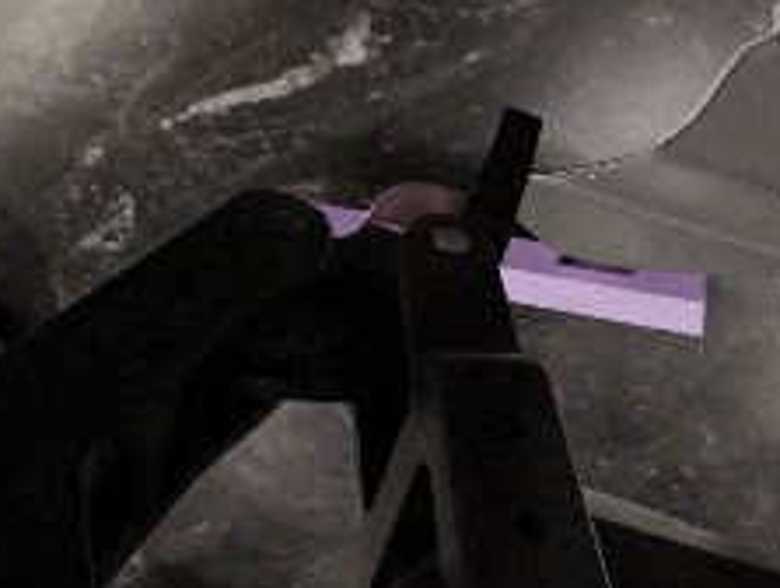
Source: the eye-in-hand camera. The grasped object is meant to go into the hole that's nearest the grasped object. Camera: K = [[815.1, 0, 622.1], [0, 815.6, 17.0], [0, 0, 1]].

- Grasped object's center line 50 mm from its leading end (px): x=613, y=233
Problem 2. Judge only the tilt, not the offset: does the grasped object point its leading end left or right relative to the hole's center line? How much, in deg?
Left, 12°
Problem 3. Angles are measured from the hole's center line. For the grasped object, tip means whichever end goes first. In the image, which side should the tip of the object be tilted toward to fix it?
Right
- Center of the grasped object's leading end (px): x=578, y=257
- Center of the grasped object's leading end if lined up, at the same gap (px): x=594, y=261
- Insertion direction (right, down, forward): [0.05, 0.62, 0.78]
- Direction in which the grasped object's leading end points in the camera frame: [-0.22, 0.38, 0.90]
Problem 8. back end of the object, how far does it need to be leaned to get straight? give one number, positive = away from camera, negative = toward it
+19°
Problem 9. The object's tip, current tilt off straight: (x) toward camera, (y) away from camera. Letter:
y
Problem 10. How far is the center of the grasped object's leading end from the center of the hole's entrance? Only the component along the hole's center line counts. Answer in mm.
Can't tell exactly from this far: probably 0 to 18 mm. A closer look would help.
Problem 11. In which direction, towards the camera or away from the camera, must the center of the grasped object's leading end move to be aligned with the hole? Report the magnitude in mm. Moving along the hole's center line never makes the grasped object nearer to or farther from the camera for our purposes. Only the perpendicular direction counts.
Towards, 2.7 mm
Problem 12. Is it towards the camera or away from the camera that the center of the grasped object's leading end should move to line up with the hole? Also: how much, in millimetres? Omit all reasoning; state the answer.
Towards, 2.7 mm
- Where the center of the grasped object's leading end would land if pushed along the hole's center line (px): x=579, y=261
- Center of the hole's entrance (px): x=595, y=265
